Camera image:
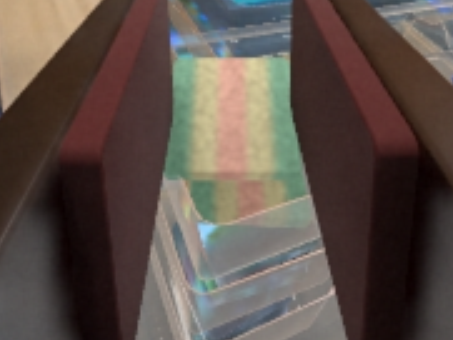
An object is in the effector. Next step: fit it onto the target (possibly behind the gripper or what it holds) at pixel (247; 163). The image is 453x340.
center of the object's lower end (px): [232, 118]
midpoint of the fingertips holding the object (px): [230, 44]
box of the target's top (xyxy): [189, 116, 314, 220]
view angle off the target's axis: 41°
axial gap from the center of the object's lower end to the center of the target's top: 14.1 mm
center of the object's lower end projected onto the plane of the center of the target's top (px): [223, 175]
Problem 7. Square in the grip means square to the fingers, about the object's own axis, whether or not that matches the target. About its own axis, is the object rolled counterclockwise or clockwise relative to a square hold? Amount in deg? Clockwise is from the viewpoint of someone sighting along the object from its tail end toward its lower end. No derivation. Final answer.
clockwise, 1°
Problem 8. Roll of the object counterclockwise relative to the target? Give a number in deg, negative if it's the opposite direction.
-1
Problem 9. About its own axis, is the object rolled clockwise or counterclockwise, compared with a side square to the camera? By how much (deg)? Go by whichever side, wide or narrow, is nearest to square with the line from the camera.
0°
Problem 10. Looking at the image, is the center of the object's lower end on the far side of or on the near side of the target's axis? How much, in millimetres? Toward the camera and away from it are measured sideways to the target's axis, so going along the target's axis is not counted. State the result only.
near side, 3.8 mm
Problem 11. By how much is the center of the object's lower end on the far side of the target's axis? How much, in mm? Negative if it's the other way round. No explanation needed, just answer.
-3.8
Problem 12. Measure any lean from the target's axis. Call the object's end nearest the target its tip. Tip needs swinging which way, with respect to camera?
Toward the camera.
